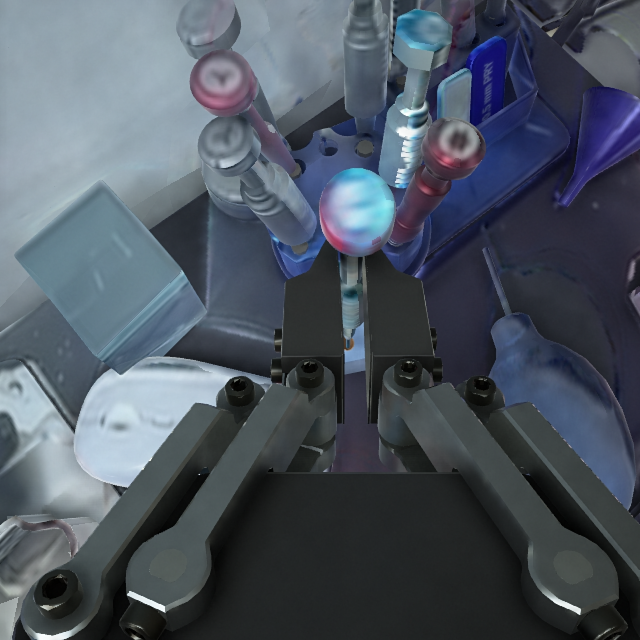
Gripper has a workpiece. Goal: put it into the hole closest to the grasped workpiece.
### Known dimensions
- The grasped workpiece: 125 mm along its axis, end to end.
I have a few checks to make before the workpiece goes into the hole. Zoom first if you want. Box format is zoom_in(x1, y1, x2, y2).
zoom_in(290, 310, 390, 410)
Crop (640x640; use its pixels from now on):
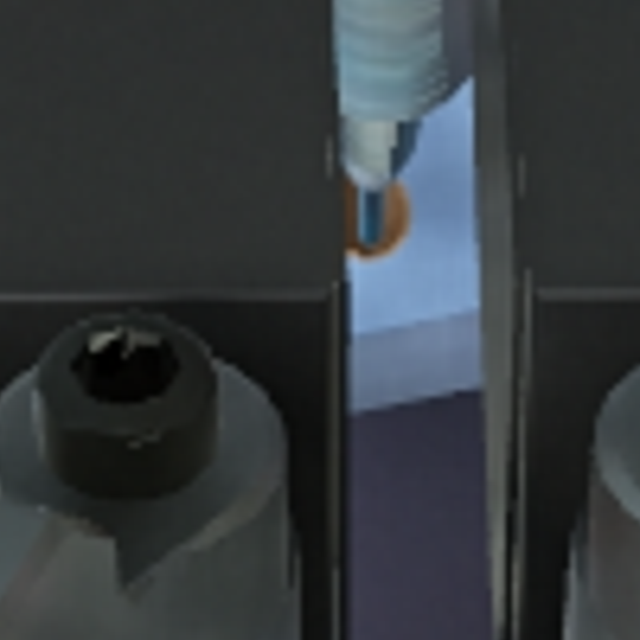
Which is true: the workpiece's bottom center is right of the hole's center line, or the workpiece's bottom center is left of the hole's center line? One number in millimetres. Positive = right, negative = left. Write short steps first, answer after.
Bottom at [370, 242], hole at [366, 212]
Gap along the axis ≈ 6.4 mm
Pushed straight in, it lands at [368, 266]
Its miss has a component of 1.7 px right
Scale that way ≈ 15.18 px/mm
Offset = 1.7 / 15.18 = 0.1 mm
Final answer: 0.1
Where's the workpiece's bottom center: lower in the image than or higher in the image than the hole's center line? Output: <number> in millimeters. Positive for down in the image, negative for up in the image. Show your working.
Bottom at [370, 242], hole at [366, 212]
Gap along the axis ≈ 6.4 mm
Pushed straight in, it lands at [368, 266]
Its miss has a component of 54.0 px down in the image
Scale that way ≈ 14.72 px/mm
Offset = 54.0 / 14.72 = 3.7 mm
Final answer: 3.7
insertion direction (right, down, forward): [0.03, 0.29, 0.96]
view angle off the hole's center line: 15 deg
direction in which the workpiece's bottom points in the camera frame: [0.04, 0.31, 0.95]
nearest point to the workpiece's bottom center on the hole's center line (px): [367, 187]
